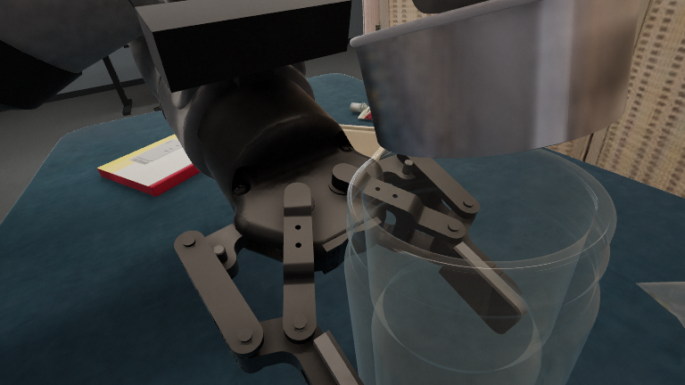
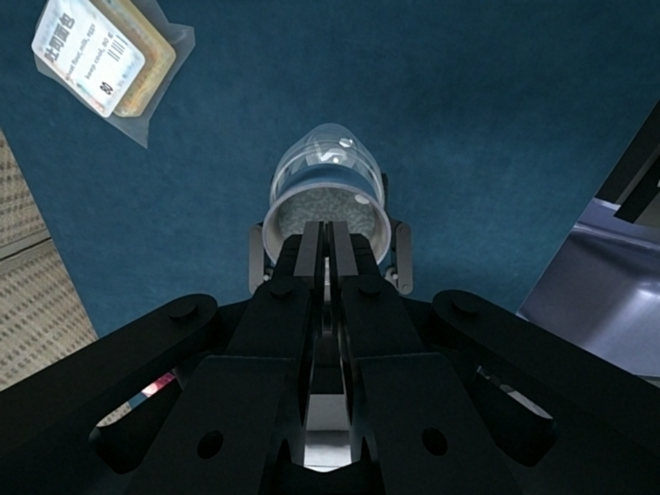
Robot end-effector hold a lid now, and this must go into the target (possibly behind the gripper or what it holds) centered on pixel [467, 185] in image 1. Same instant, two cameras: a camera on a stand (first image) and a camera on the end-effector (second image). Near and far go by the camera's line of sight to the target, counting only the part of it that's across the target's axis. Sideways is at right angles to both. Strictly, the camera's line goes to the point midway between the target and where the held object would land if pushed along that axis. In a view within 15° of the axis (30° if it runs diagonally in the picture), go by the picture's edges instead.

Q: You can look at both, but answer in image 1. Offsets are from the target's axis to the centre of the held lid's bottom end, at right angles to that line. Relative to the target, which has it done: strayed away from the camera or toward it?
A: toward
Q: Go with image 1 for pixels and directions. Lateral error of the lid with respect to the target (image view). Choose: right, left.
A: Right
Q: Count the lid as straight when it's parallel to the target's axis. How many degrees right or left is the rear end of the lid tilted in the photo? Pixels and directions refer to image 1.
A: 10° left.
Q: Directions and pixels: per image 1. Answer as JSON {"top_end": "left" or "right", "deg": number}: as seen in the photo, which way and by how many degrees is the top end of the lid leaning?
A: {"top_end": "left", "deg": 10}
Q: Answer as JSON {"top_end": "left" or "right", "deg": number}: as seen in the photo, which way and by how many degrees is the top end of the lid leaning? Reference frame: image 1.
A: {"top_end": "left", "deg": 10}
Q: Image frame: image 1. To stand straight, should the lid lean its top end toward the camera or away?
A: toward
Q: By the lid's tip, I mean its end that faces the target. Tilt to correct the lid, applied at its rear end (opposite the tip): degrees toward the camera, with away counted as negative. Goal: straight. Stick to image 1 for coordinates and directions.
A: 6°
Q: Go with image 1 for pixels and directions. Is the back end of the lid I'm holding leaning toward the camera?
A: No.
